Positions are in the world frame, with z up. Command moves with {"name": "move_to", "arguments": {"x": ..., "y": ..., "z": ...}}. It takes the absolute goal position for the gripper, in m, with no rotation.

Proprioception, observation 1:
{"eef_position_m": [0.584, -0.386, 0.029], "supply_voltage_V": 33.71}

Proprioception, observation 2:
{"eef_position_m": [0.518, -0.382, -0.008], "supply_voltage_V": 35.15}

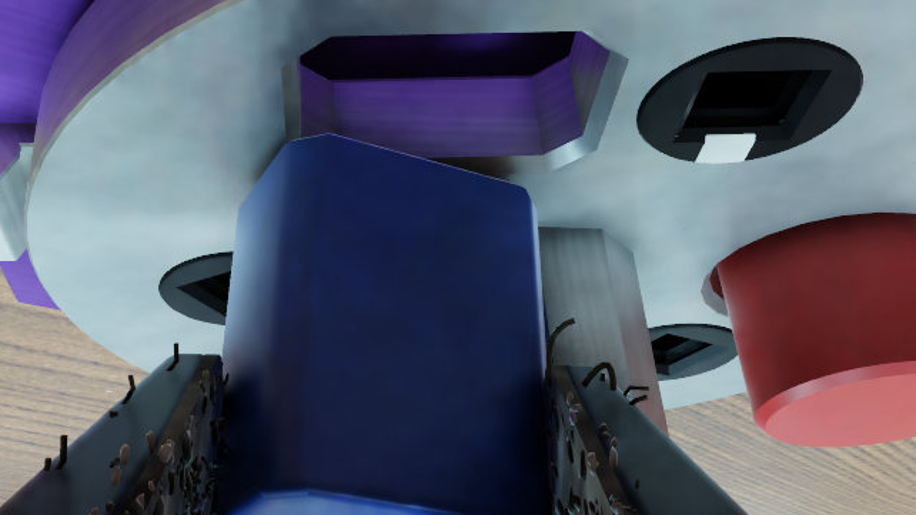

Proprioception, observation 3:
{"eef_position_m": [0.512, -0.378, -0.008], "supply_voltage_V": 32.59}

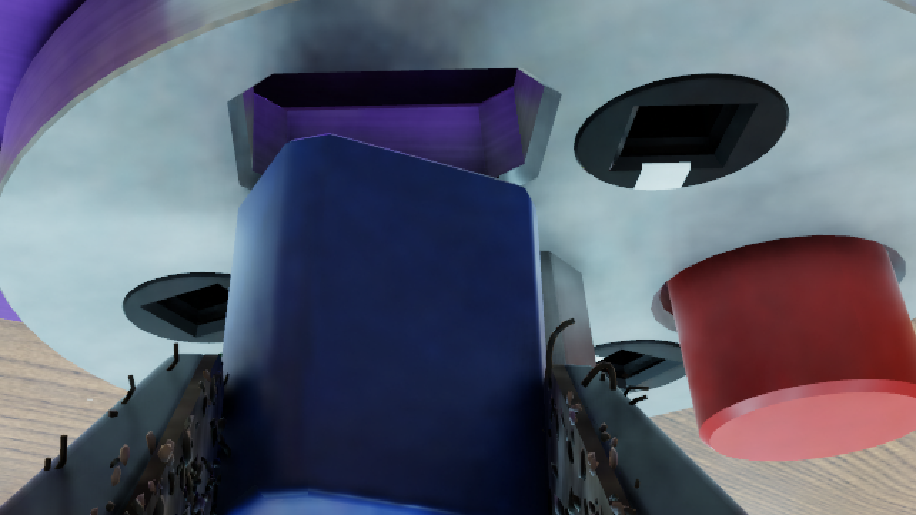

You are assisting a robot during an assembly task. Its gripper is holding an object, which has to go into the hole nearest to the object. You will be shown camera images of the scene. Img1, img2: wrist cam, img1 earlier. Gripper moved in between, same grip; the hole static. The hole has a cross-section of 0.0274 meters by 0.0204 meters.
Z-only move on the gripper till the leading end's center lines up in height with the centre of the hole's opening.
{"name": "move_to", "arguments": {"x": 0.512, "y": -0.378, "z": -0.011}}
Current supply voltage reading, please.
32.59 V
